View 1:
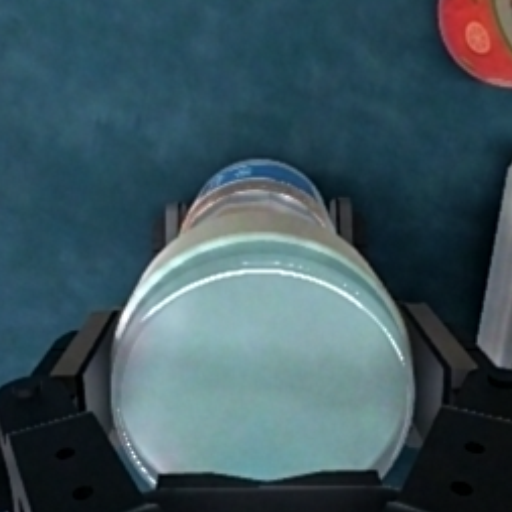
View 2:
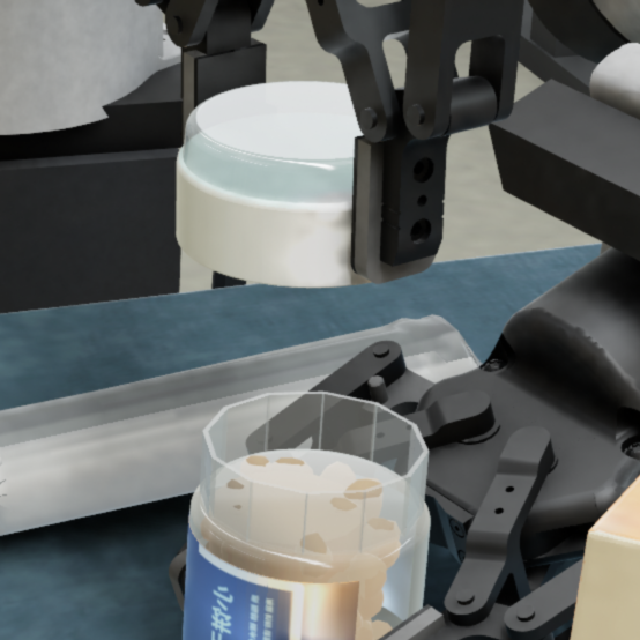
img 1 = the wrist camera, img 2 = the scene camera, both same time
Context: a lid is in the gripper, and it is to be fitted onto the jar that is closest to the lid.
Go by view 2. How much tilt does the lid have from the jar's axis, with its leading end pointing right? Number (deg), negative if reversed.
+2
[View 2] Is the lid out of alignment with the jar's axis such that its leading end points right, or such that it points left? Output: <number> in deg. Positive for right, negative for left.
+2
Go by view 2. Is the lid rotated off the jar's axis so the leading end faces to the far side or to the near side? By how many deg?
Near side, 1°
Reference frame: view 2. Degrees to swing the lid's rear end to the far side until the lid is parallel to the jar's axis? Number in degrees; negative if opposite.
-1
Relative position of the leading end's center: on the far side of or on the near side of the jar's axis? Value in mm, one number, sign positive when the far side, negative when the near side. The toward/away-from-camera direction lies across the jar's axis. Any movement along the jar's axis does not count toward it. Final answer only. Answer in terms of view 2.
-3.4
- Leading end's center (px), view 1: (258, 339)
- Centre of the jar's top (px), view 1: (257, 281)
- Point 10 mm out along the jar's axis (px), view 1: (257, 291)
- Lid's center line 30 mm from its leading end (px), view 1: (261, 399)
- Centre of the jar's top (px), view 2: (314, 439)
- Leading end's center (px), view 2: (306, 236)
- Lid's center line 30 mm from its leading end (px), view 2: (309, 127)
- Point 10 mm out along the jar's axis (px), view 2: (316, 406)
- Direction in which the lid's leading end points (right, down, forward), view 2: [-0.02, 0.90, 0.44]
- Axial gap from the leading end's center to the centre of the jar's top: 60.6 mm
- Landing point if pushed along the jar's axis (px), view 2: (294, 444)
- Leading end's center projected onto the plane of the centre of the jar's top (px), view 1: (258, 265)
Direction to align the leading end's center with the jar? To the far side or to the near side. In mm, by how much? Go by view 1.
Far side, 6.3 mm
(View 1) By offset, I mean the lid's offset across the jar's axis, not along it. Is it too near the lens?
Yes
